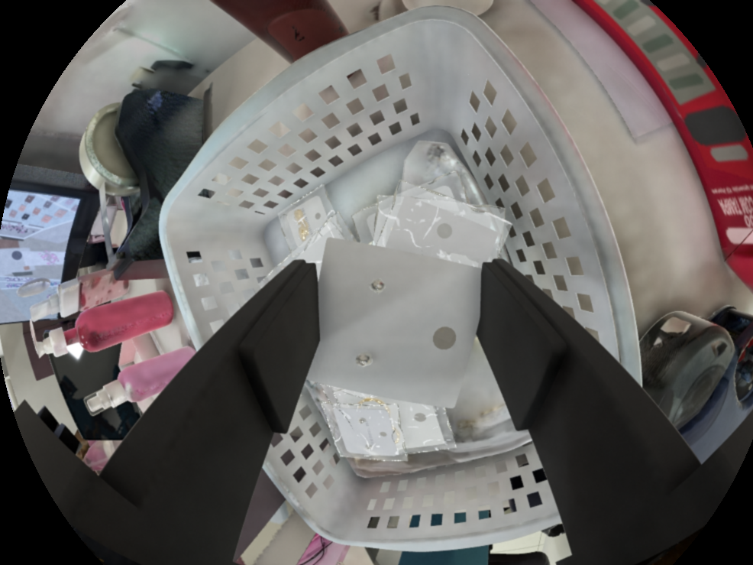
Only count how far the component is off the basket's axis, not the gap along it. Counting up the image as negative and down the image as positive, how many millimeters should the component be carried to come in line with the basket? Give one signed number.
+19.2 mm
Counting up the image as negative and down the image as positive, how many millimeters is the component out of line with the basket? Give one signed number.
-19.2 mm
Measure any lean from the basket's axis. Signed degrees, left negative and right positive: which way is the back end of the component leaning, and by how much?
+13°
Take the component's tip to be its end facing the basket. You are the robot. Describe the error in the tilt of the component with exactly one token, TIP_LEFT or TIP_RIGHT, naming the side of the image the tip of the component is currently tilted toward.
TIP_LEFT
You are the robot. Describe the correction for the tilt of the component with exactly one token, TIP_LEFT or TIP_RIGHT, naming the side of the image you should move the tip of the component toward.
TIP_RIGHT
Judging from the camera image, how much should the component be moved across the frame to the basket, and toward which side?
13.5 mm toward the left
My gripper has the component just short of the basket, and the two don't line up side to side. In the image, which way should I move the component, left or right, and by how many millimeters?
Left, 13.5 mm
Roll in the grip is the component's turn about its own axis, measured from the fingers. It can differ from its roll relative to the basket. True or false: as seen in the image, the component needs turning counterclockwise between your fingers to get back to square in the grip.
True
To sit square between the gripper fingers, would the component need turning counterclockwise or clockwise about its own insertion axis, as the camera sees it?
Counterclockwise
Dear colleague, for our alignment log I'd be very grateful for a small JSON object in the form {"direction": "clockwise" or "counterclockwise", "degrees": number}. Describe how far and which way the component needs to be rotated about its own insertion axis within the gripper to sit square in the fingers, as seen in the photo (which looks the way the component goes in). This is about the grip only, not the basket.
{"direction": "counterclockwise", "degrees": 12}
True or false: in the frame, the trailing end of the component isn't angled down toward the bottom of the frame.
True
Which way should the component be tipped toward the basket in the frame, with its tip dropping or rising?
rising
